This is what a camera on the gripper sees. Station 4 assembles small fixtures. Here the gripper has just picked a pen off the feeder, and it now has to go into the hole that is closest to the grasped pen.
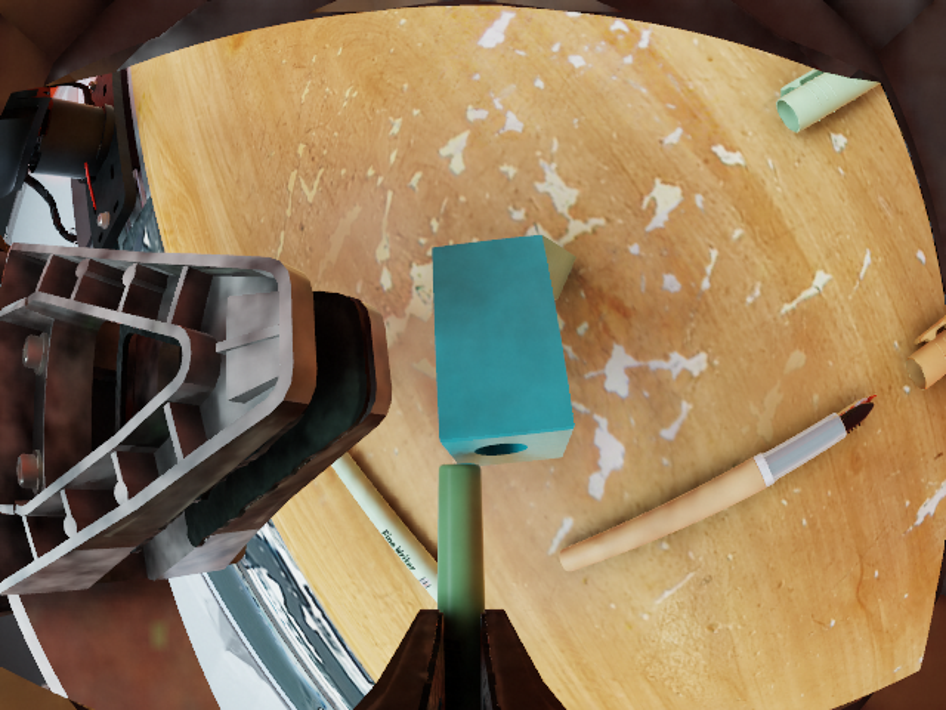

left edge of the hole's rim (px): (474, 451)
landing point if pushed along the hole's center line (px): (459, 454)
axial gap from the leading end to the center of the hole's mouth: 2.1 mm
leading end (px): (459, 463)
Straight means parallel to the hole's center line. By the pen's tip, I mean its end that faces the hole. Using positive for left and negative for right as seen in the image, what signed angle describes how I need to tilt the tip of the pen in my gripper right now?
4°
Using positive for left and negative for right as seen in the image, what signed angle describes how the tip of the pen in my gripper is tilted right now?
-4°
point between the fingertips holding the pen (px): (462, 625)
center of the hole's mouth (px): (501, 449)
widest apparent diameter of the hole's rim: 54 px
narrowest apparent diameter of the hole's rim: 11 px
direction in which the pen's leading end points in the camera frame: [-0.01, -0.96, 0.27]
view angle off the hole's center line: 78°
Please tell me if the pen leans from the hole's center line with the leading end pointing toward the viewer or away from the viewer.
toward
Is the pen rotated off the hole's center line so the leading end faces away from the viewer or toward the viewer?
toward
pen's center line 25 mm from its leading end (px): (460, 576)
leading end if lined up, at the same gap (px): (501, 459)
